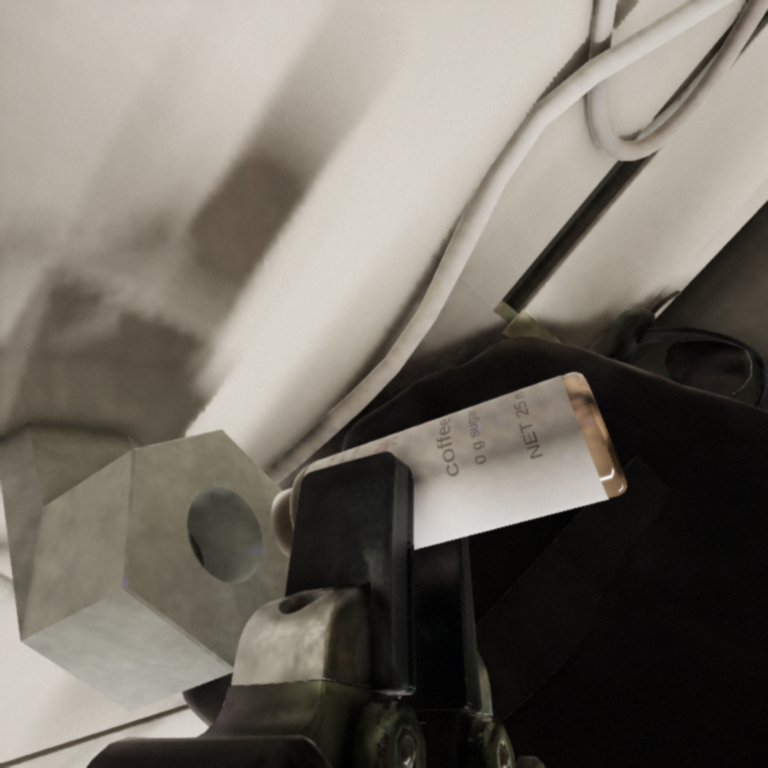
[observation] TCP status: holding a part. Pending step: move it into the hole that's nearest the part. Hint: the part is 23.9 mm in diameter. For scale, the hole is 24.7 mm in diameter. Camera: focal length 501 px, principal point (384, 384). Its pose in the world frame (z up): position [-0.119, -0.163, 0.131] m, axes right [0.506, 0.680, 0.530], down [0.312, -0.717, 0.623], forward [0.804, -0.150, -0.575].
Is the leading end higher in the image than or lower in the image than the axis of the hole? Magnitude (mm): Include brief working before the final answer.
Leading end at (293, 524), hole at (227, 533)
Gap along the axis ≈ 21.3 mm
Pushed straight in, it lands at (226, 557)
Its miss has a component of 21.2 px toward the bottom of the picture
Scale that way ≈ 4.08 px/mm
Offset = 21.2 / 4.08 = 5.2 mm
Final answer: 5.2 mm lower

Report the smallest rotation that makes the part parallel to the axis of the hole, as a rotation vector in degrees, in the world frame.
[-7, -1, 4]

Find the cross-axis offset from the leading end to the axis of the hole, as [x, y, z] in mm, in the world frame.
[1.3, 2.1, -5.8]

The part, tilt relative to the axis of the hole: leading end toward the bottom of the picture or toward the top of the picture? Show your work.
Leading end at (293, 524)
50 mm back along its center line: (501, 461)
If it were straight, that would be at (485, 429)
The difference has a component of 35.2 px toward the bottom of the picture
At about 5.19 px/mm, that's 35.2 / 5.19 = 6.8 mm
Its back end leans asin(6.8 / 50) = 8° that way, so its leading end points toward the top of the picture
Final answer: Up

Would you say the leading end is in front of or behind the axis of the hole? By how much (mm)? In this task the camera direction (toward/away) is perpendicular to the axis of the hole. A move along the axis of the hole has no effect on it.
3.6 mm in front

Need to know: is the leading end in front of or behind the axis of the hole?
In front

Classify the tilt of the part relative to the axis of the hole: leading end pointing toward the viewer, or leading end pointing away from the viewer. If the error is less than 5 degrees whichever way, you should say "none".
none

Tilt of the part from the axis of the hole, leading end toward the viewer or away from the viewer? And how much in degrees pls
1 degree toward

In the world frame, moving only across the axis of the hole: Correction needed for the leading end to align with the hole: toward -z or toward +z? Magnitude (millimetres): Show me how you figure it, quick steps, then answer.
Move toward the bottom of the picture ≈ -5.2 mm, along [0.38, -0.31, 0.87]
Move away from the viewer ≈ 3.6 mm, along [0.92, 0.13, -0.36]
z: -5.2 × 0.87 + 3.6 × -0.36 = -5.8 mm
Final answer: 5.8 mm -z

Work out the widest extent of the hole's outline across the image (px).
99

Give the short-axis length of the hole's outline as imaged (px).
71

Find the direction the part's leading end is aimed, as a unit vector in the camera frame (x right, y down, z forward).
[-0.88, 0.34, 0.33]
